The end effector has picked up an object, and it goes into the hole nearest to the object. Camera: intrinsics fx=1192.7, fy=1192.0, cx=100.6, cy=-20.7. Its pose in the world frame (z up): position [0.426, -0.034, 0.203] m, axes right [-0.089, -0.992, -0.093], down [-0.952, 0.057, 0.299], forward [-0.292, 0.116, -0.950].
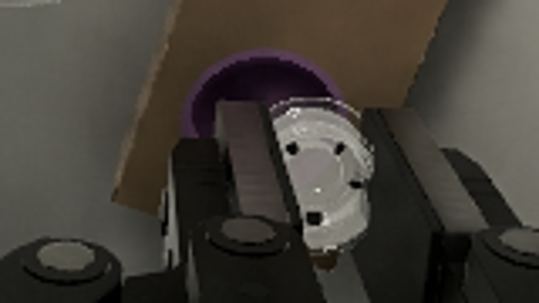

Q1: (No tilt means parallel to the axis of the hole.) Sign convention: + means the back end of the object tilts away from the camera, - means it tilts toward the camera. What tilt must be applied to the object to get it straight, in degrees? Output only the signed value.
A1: +6

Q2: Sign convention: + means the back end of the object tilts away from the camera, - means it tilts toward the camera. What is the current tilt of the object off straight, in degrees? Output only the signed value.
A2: -6

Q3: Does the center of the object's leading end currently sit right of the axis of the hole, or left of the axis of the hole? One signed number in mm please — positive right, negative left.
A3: 5.8

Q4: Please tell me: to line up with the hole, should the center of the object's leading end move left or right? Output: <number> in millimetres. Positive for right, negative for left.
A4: -5.8

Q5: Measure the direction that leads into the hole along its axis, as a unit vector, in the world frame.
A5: [0.00, 0.00, -1.00]

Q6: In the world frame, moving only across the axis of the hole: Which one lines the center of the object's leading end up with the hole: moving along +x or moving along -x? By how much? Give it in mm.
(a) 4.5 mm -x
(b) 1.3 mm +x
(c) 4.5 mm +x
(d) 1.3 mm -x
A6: c

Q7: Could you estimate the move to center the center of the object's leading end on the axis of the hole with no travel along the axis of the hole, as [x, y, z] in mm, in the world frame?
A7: [4.5, 6.1, 0.0]

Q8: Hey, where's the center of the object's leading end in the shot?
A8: (310, 160)

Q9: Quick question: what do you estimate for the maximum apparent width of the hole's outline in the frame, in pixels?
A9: 151 px

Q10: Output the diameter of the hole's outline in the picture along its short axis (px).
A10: 137 px

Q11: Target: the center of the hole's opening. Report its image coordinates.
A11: (264, 127)

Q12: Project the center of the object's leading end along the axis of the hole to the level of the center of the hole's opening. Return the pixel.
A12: (309, 154)

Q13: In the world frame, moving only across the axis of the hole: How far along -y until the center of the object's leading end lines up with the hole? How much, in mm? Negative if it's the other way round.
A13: -6.1

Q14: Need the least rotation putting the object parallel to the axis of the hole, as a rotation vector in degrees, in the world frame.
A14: [-1, -7, 0]

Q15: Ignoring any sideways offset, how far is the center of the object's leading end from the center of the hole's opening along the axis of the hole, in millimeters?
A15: 1.8 mm

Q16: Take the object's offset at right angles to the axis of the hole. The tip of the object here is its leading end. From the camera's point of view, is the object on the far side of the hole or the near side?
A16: The far side

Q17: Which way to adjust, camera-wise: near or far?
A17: Near.

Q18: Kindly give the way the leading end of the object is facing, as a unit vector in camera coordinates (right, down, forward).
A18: [0.09, -0.19, 0.98]

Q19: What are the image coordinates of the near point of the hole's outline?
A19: (255, 57)

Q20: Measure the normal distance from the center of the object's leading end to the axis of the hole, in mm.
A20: 7.6 mm
